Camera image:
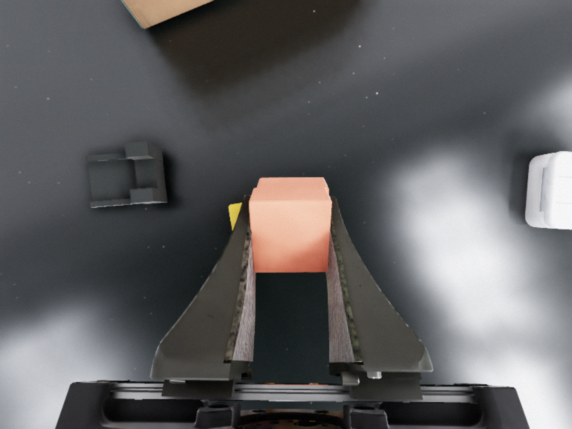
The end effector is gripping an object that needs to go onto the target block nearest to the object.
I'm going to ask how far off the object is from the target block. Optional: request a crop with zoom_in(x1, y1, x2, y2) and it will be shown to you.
zoom_in(180, 120, 400, 340)
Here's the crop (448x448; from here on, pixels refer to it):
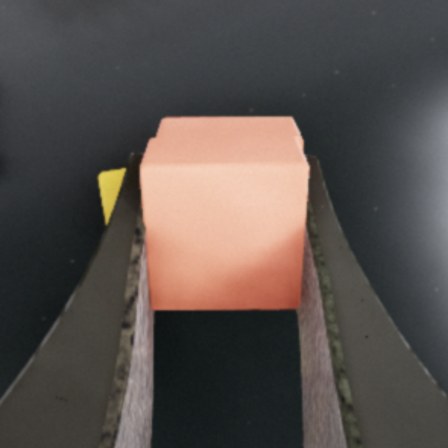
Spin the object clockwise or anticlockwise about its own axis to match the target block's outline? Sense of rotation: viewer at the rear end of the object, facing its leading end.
Anticlockwise
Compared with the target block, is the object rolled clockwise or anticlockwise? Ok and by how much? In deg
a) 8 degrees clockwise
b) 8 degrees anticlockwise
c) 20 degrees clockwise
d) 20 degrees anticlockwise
a
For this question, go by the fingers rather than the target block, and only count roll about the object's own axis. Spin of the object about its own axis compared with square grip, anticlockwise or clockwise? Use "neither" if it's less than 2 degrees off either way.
neither
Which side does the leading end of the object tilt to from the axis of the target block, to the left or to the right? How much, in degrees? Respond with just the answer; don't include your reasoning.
Right, 4 degrees
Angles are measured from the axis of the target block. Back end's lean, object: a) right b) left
b
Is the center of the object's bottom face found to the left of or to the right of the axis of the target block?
Right
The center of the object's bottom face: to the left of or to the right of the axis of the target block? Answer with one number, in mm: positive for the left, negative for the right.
-15
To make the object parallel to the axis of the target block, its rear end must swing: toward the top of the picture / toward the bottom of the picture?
Up
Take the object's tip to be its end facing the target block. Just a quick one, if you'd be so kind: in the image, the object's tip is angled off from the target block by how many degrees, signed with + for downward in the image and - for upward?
-23°
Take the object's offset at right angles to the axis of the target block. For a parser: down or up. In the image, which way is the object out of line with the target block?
up
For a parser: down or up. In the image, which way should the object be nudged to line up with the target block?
down
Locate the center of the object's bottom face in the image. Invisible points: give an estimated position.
(227, 180)
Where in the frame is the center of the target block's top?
(171, 223)
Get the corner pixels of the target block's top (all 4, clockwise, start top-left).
(96, 172), (224, 151), (244, 272), (117, 295)
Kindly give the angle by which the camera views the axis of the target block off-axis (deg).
5 degrees
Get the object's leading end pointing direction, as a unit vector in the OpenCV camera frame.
[0.00, -0.41, 0.91]
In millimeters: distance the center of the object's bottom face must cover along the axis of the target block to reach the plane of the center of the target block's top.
Can't tell exactly from nearly end-on: probably 0 to 12 mm. A look from the side would settle it.
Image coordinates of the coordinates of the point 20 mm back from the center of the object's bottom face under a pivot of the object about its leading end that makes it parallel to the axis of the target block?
(235, 180)
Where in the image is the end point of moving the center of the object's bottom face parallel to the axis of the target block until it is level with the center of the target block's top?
(224, 180)
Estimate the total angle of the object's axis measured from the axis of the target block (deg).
23 degrees
